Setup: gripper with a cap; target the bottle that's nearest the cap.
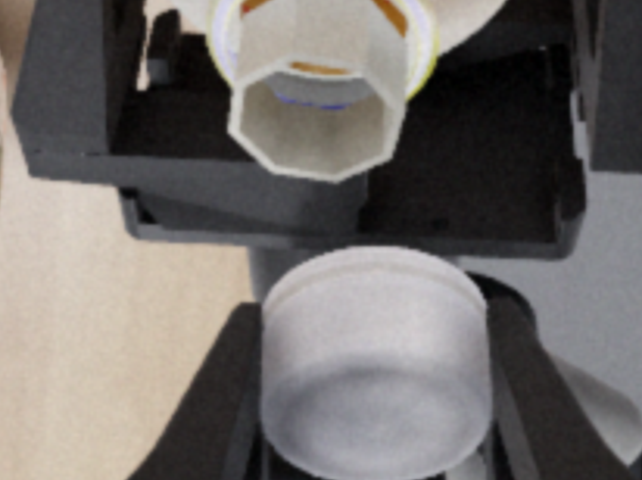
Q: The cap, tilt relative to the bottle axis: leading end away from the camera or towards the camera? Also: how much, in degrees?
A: 6.7 deg away
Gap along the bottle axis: 23 mm
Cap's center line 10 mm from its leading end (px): x=375, y=387
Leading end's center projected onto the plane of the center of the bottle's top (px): x=380, y=190
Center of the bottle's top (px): x=315, y=121

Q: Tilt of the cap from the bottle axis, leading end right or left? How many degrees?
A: 2.5 deg left

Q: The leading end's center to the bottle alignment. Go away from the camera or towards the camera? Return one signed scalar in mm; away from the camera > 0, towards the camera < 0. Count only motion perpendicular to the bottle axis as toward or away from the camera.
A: -13
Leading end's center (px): x=374, y=327
